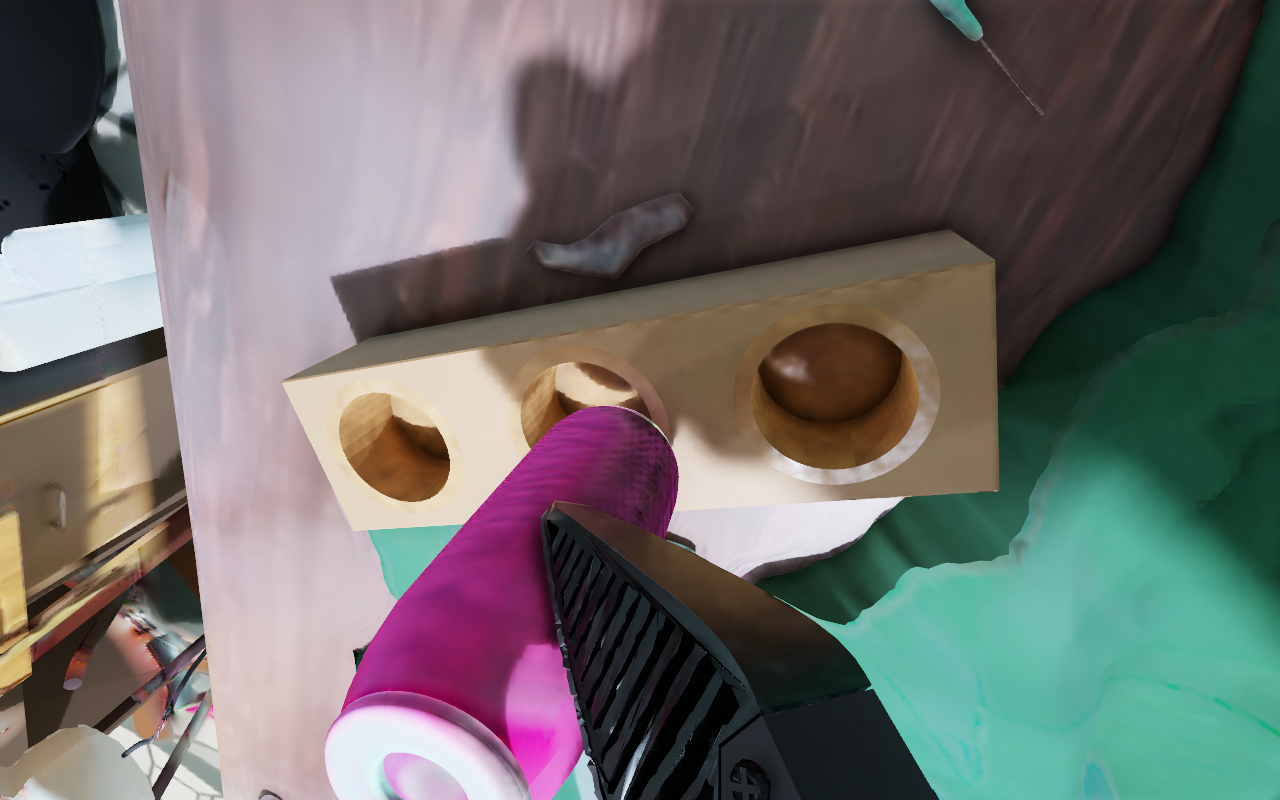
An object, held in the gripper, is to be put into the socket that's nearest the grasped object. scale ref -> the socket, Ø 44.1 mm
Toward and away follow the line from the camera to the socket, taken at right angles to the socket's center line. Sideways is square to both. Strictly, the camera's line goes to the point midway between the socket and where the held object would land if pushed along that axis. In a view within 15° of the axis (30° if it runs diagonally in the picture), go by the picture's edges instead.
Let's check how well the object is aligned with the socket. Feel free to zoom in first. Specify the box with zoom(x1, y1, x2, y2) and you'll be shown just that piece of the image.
zoom(240, 150, 890, 800)
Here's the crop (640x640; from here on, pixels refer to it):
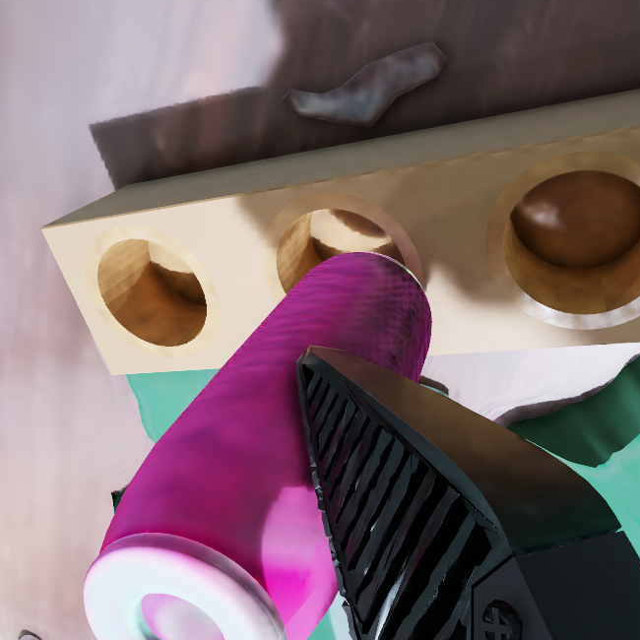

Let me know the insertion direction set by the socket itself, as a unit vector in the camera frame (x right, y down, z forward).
[0.24, -0.40, 0.88]

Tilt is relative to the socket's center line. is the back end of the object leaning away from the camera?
no

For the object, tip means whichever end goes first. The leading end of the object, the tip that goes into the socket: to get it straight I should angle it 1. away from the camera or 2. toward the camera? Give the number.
2

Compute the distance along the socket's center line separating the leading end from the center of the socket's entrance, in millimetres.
11.4 mm

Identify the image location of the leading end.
(369,307)

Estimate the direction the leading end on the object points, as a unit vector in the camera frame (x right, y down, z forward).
[0.22, -0.34, 0.92]

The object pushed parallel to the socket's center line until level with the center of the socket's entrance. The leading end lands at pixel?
(379,289)

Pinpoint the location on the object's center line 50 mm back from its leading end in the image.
(311,404)

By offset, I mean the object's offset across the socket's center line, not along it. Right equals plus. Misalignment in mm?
13.3 mm

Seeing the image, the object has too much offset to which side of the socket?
The right

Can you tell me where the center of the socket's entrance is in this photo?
(340,273)

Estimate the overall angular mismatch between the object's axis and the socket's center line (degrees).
4.6°
